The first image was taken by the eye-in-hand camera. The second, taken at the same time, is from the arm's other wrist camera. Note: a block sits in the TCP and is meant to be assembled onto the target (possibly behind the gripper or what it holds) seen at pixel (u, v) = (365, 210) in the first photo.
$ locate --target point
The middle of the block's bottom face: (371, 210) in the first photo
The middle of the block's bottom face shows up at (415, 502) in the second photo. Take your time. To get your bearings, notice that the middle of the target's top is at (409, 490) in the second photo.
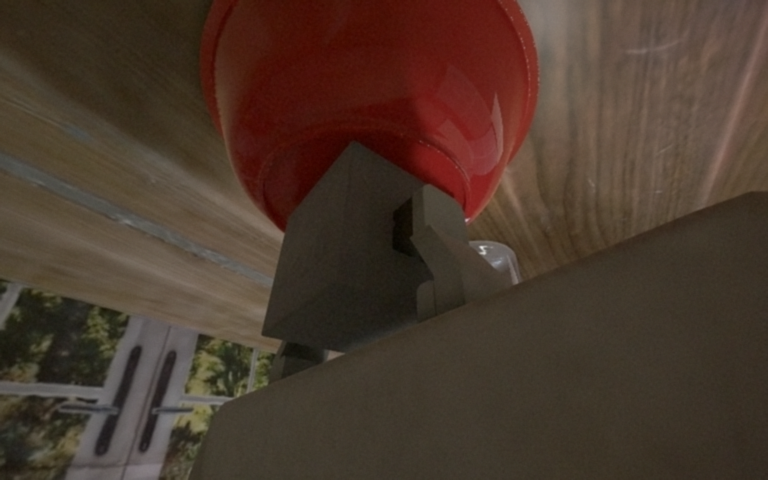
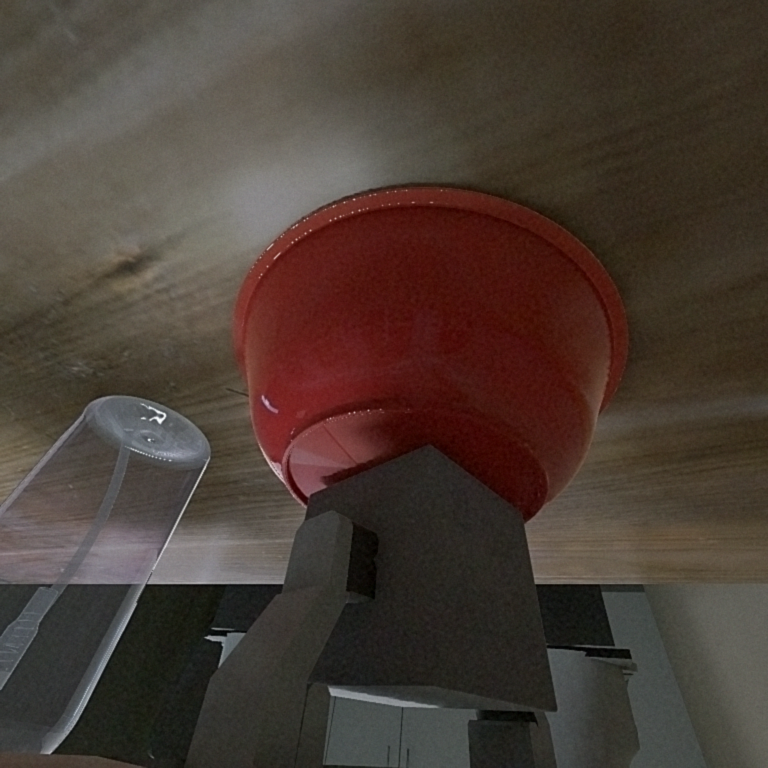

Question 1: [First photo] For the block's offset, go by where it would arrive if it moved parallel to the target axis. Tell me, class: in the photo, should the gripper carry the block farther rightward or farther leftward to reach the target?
It should carry it farther leftward.
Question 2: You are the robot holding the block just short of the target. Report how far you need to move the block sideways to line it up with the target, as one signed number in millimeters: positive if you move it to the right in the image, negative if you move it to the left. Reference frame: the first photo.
-2.8 mm
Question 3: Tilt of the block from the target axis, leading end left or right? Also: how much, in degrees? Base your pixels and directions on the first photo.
Left, 1 degree
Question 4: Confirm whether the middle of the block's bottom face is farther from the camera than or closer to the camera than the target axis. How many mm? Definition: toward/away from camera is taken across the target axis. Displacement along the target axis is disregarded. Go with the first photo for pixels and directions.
Closer, 3.3 mm
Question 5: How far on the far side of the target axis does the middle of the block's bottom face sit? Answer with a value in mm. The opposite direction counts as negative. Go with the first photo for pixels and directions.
-3.3
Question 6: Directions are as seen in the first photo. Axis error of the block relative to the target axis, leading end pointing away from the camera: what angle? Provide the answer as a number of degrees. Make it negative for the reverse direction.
+3
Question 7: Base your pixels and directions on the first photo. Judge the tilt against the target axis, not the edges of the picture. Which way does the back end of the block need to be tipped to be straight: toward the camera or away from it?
The back end needs to be tipped away from the camera.
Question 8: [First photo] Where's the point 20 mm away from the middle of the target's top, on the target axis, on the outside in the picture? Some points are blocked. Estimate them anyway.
(362, 249)
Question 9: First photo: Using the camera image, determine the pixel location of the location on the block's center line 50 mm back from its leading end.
(366, 323)
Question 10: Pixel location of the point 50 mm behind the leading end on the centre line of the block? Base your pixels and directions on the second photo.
(412, 682)
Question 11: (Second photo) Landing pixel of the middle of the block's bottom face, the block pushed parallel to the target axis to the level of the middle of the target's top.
(415, 496)
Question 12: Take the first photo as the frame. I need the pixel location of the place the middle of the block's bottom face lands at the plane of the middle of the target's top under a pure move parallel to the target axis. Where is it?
(371, 206)
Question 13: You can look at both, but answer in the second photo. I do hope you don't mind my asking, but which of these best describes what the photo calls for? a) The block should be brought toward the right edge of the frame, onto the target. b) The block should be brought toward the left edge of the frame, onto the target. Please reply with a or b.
b
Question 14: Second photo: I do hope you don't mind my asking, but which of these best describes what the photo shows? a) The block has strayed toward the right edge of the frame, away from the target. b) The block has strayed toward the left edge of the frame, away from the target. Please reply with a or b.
a
